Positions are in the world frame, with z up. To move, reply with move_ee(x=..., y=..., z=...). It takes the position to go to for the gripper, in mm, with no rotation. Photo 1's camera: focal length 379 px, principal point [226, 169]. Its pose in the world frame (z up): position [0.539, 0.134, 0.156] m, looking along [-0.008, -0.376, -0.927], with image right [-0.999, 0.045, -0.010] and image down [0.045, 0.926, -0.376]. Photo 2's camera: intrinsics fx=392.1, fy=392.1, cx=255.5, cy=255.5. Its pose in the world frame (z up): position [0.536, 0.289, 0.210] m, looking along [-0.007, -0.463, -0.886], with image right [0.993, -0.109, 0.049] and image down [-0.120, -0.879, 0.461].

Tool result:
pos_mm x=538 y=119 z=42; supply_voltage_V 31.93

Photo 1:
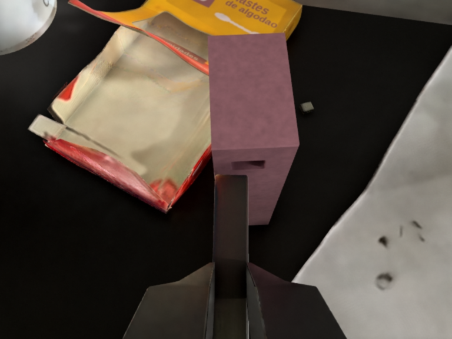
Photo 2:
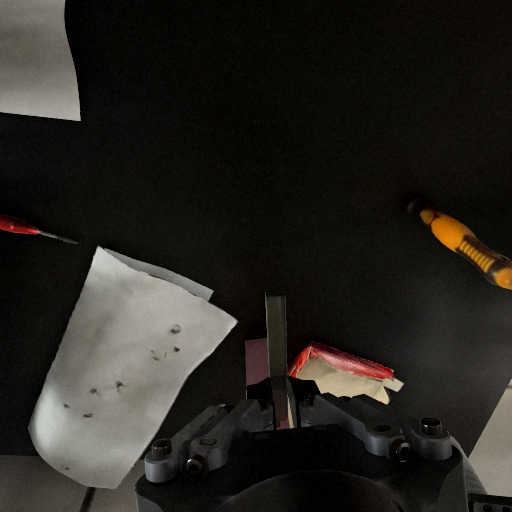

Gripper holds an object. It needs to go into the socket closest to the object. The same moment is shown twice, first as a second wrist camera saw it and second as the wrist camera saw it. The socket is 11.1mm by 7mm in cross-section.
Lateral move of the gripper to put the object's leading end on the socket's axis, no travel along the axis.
move_ee(x=532, y=119, z=42)
